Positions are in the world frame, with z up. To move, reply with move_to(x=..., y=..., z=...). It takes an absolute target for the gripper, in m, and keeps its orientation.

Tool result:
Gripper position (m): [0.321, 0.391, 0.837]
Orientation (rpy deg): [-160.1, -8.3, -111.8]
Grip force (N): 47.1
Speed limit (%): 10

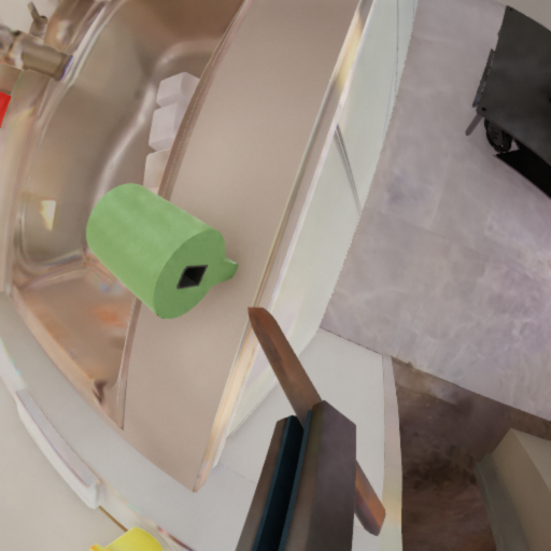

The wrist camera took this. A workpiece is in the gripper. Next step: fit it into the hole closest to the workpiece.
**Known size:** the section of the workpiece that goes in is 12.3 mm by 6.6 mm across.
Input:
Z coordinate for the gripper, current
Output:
0.837
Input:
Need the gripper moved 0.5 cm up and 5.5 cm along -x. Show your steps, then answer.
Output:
Now at [0.321, 0.391, 0.837]
Move by [-0.055, 0.000, 0.005]
x: 0.321 - 0.055 = 0.266
y: 0.391 + 0.000 = 0.391
z: 0.837 + 0.005 = 0.842
Answer: move_to(x=0.266, y=0.391, z=0.842)
